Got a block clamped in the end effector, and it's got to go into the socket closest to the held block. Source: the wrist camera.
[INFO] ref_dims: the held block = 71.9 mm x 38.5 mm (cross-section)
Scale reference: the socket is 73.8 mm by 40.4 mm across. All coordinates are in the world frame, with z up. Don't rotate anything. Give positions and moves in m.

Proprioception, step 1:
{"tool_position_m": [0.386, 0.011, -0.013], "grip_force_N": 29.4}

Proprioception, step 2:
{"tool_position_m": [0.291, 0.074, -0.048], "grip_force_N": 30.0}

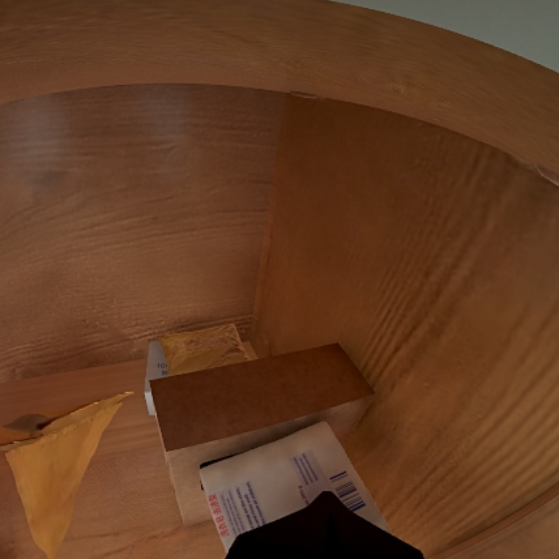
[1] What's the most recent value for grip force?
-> 30.0 N
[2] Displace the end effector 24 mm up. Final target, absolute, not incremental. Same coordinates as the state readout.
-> [0.291, 0.074, -0.024]
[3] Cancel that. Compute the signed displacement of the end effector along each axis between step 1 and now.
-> [-0.095, 0.063, -0.035]
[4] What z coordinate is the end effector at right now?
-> -0.048 m
